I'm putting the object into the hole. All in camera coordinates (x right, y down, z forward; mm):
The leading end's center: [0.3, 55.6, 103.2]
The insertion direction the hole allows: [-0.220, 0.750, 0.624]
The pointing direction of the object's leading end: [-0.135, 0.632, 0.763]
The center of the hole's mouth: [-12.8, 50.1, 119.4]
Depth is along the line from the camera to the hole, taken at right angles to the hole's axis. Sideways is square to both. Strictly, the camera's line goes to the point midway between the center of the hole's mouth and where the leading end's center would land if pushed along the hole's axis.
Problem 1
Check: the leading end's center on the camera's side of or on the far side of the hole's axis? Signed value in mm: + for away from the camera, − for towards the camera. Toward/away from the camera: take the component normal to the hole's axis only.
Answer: -11.2
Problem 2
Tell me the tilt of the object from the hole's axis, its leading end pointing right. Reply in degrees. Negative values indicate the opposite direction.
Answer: 1
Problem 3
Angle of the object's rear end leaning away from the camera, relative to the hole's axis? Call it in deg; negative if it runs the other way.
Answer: -12
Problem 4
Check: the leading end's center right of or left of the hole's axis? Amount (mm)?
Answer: right, 16.1 mm
